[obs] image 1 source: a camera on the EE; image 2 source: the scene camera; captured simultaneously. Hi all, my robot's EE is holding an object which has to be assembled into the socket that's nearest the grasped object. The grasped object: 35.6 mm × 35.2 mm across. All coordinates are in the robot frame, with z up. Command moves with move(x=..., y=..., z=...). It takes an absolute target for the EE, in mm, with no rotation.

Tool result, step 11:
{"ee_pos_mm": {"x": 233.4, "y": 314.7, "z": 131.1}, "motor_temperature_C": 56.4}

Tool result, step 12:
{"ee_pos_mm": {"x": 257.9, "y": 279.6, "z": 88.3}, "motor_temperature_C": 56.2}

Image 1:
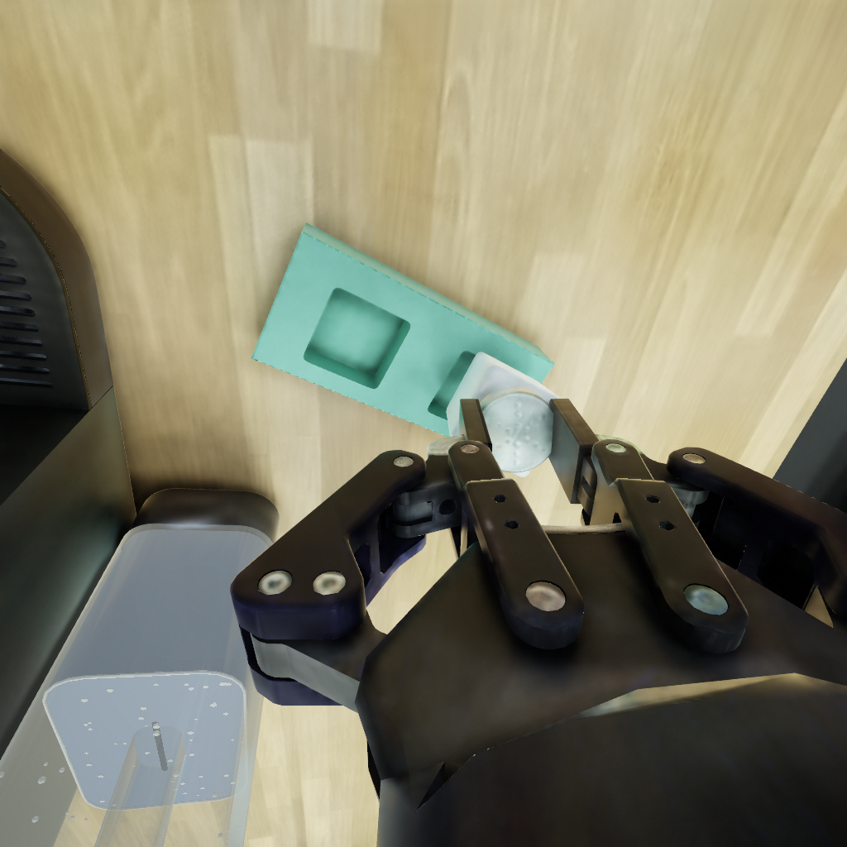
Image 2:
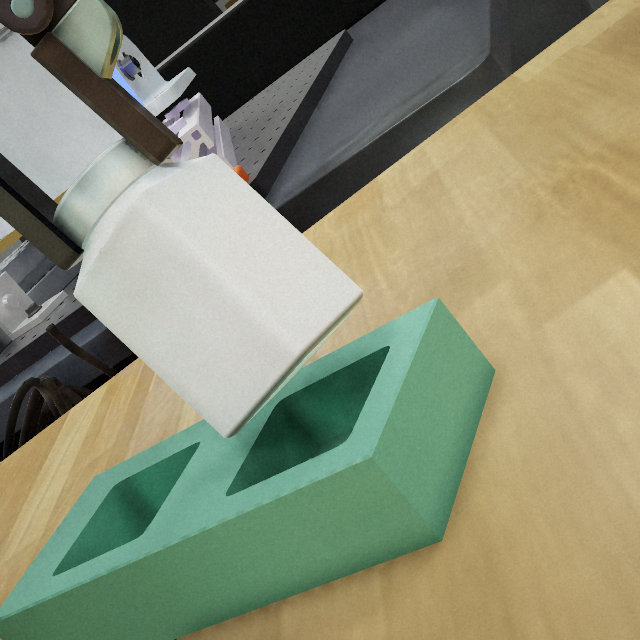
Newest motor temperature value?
56.2 C

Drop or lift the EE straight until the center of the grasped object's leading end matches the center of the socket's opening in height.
move(x=257.9, y=279.6, z=77.9)

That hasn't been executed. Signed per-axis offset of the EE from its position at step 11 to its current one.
{"x": 24.5, "y": -35.1, "z": -42.8}

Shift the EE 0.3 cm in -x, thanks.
move(x=254.9, y=279.6, z=88.3)
